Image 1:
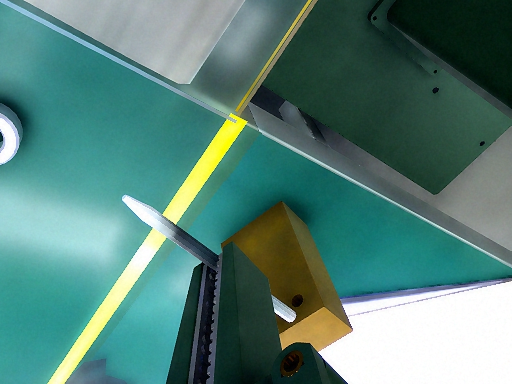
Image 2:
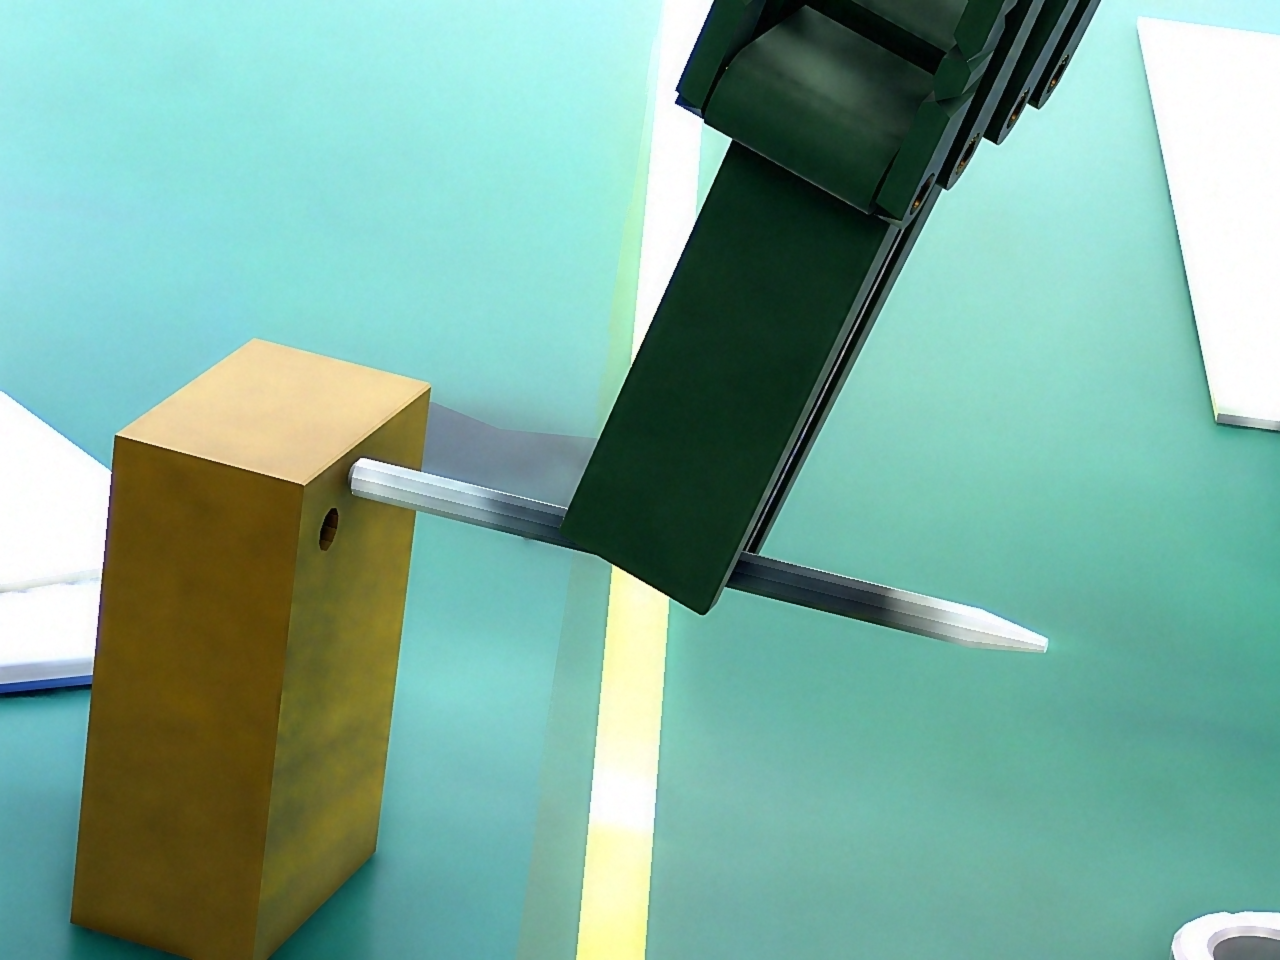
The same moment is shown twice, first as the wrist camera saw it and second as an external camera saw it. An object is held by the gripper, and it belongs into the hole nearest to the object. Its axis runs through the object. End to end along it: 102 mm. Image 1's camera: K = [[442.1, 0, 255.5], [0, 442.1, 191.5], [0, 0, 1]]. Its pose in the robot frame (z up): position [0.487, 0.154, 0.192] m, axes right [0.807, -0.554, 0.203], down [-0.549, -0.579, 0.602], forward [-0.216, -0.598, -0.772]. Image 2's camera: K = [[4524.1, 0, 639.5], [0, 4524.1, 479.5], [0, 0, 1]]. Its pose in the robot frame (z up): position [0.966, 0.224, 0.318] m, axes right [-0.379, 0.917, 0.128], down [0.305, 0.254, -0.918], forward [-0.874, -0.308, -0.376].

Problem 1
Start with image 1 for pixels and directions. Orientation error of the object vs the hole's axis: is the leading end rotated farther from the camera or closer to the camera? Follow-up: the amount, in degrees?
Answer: Farther, 1°
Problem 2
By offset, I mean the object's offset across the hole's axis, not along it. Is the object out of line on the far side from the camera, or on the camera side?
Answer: On the camera side, 3.9 mm.
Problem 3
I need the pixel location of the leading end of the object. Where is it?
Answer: (292, 317)
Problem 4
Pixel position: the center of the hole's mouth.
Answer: (297, 300)
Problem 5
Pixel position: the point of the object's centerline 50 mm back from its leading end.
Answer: (224, 269)
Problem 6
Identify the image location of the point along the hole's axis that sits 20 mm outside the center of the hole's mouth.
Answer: (273, 282)
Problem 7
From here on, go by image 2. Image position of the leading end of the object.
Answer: (352, 475)
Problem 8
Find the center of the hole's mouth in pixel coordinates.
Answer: (328, 529)
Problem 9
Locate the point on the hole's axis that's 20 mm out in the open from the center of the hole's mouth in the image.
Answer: (459, 564)
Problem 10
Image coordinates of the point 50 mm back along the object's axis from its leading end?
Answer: (683, 556)
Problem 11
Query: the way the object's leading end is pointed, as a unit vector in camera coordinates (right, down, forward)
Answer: [-0.93, -0.23, 0.29]
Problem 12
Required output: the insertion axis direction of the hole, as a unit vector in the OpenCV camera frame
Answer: [-0.93, -0.24, 0.27]
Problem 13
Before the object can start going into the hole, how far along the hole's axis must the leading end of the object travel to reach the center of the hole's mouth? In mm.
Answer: 0.8 mm
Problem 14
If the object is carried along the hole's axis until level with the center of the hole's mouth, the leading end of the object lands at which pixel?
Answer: (347, 473)
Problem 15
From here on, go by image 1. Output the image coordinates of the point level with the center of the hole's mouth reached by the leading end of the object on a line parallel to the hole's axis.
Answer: (293, 317)
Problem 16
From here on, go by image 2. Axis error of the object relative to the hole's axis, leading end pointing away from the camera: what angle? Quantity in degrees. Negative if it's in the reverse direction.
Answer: +1
